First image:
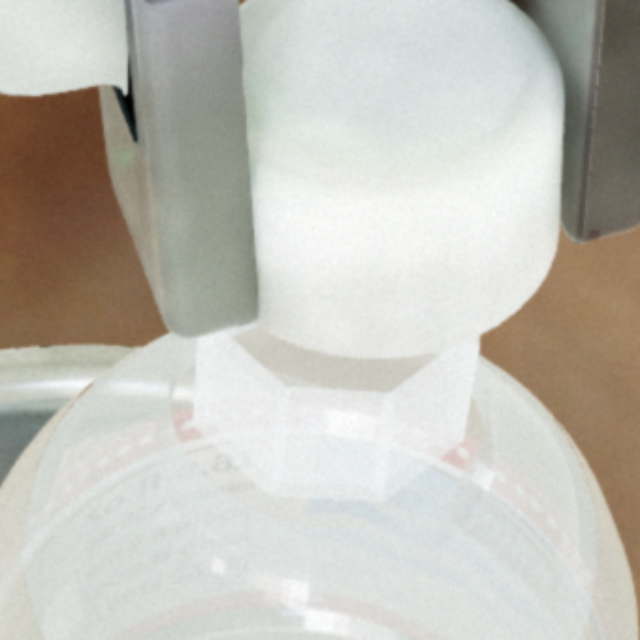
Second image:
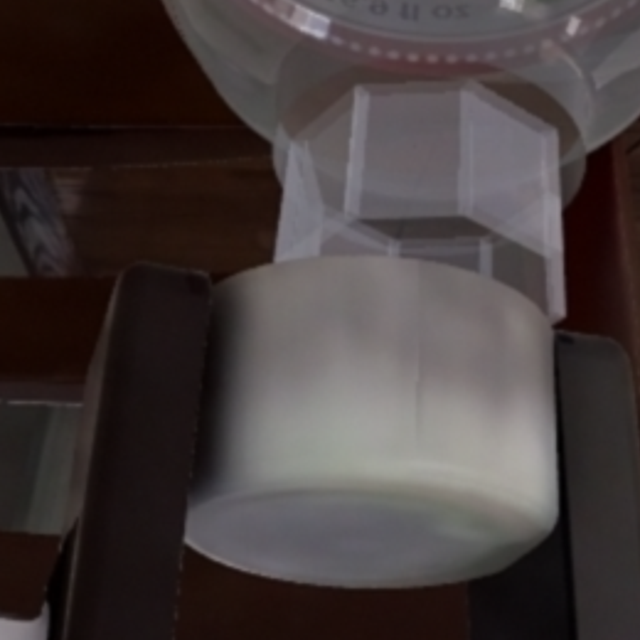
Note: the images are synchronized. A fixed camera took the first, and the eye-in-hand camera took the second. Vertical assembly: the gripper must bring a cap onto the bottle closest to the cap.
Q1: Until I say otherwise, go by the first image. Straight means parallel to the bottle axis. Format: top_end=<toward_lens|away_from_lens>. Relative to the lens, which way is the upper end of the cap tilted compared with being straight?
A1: top_end=away_from_lens
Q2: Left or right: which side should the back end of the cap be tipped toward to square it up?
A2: Right
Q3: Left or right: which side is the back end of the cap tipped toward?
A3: Left
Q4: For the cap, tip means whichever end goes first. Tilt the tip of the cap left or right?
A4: Left
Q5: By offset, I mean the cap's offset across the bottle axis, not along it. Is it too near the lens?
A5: No
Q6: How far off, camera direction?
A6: 4 mm too far from the camera.
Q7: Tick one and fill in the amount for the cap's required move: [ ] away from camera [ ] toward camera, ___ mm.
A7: Toward camera, 4 mm
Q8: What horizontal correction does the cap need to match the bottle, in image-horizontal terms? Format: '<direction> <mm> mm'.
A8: left 2 mm
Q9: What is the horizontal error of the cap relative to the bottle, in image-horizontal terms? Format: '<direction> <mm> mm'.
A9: right 2 mm
